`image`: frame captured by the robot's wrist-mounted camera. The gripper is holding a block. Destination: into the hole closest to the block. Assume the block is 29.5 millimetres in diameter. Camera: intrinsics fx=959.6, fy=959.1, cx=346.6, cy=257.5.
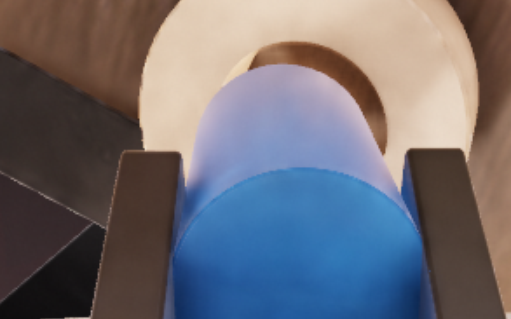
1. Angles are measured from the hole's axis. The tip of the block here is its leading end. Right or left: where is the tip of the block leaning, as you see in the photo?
left
